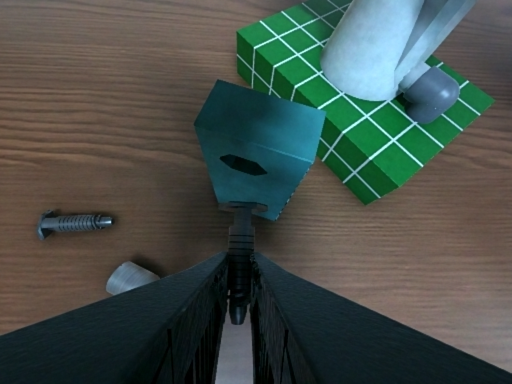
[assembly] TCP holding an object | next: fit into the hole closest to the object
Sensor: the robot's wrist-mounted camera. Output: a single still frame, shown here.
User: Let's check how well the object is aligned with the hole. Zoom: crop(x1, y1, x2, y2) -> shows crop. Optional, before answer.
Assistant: crop(100, 100, 340, 340)
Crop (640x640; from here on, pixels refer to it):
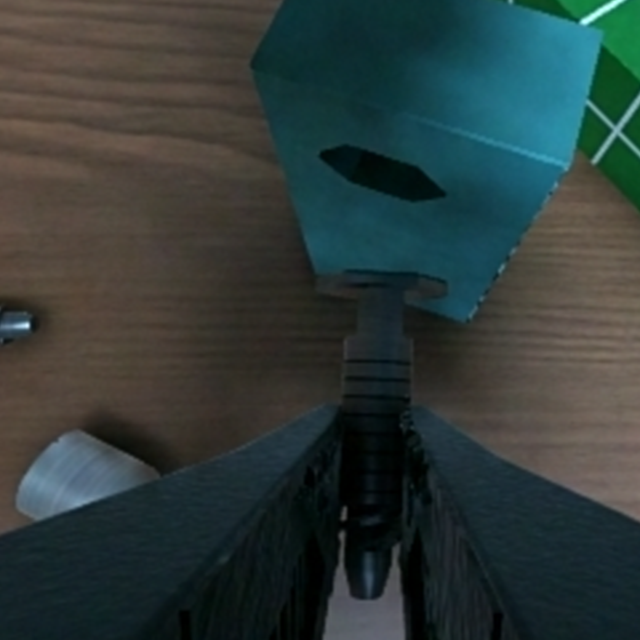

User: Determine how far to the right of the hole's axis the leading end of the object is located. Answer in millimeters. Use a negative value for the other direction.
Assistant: 6.3

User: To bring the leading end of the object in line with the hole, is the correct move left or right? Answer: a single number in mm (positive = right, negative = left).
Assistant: -6.3

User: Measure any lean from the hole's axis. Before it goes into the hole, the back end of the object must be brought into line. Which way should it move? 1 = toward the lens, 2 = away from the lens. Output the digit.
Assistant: 1

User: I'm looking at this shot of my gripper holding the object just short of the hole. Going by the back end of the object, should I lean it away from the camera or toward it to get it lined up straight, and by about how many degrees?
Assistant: Toward the camera, 4°

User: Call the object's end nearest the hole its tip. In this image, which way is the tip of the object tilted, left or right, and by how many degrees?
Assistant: Left, 17 degrees

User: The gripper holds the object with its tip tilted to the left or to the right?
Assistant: The tip is tilted to the left.

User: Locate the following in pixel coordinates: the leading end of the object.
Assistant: (382, 277)

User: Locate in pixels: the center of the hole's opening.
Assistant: (381, 174)

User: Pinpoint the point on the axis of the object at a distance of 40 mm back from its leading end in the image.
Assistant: (368, 547)

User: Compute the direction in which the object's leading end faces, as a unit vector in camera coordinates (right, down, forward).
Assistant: [0.03, -0.96, 0.27]

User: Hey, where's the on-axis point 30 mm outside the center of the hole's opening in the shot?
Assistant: (318, 335)

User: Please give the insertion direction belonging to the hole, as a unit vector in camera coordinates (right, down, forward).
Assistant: [0.31, -0.88, 0.36]

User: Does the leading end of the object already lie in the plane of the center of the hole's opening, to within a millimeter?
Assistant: No

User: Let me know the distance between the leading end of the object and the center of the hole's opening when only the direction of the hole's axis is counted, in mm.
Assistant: 17.6 mm

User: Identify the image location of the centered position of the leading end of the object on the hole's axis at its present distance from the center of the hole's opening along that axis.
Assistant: (346, 264)

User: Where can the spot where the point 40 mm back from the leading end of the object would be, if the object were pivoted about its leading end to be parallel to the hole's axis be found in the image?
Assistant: (287, 538)

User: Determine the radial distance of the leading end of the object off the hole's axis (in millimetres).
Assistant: 6.3 mm
